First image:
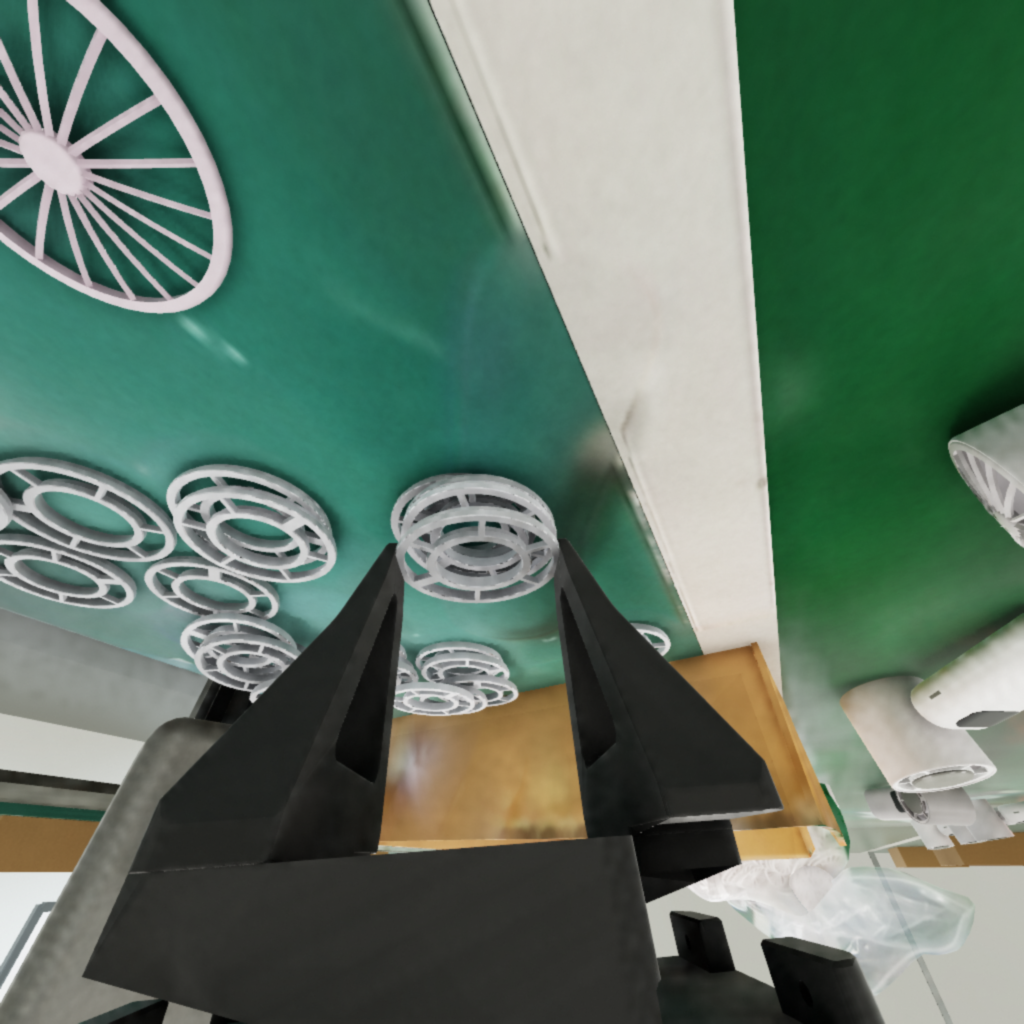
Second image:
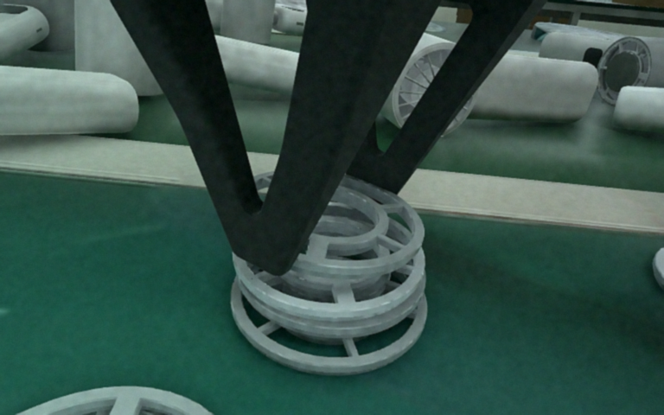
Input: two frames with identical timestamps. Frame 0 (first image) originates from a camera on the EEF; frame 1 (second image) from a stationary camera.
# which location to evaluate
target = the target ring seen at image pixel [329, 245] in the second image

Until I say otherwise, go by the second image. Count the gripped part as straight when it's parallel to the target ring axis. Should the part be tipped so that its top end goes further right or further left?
left
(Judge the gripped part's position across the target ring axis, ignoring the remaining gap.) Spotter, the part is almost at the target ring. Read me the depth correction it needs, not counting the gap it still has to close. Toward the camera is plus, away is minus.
+1 mm
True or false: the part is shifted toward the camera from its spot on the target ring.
False
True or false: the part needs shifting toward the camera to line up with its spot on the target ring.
True
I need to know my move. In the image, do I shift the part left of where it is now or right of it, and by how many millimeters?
Right of it, 2 mm
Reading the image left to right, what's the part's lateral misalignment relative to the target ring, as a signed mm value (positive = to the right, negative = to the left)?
-2 mm
